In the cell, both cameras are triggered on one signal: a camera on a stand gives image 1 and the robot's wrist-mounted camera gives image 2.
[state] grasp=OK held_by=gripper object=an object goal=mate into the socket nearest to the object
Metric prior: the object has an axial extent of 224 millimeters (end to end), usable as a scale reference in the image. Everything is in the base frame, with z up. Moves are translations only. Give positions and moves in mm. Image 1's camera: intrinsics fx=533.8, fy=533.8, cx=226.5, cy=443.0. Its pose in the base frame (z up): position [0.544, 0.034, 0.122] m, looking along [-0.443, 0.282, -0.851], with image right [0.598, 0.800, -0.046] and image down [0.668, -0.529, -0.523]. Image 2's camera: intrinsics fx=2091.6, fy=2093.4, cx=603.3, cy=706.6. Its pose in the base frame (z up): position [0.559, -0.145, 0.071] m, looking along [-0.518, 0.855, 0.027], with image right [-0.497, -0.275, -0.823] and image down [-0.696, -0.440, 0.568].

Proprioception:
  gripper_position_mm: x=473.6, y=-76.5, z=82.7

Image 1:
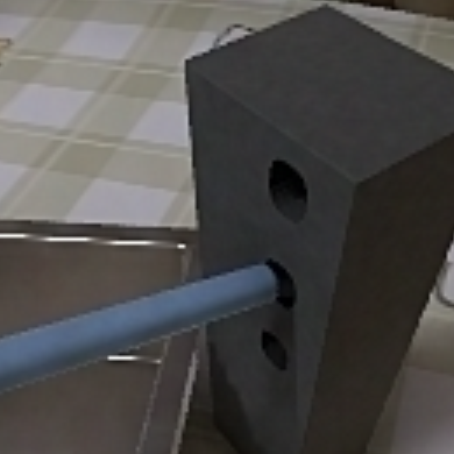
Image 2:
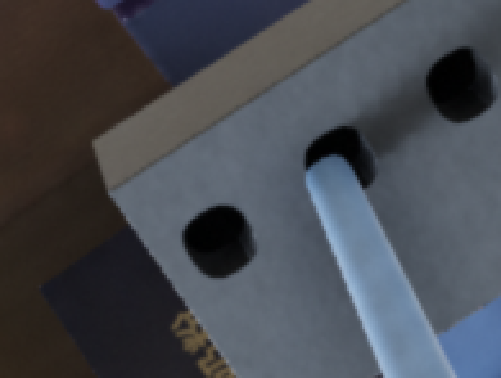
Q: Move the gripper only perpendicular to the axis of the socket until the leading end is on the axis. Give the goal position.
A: x=473.4, y=-76.5, z=80.9
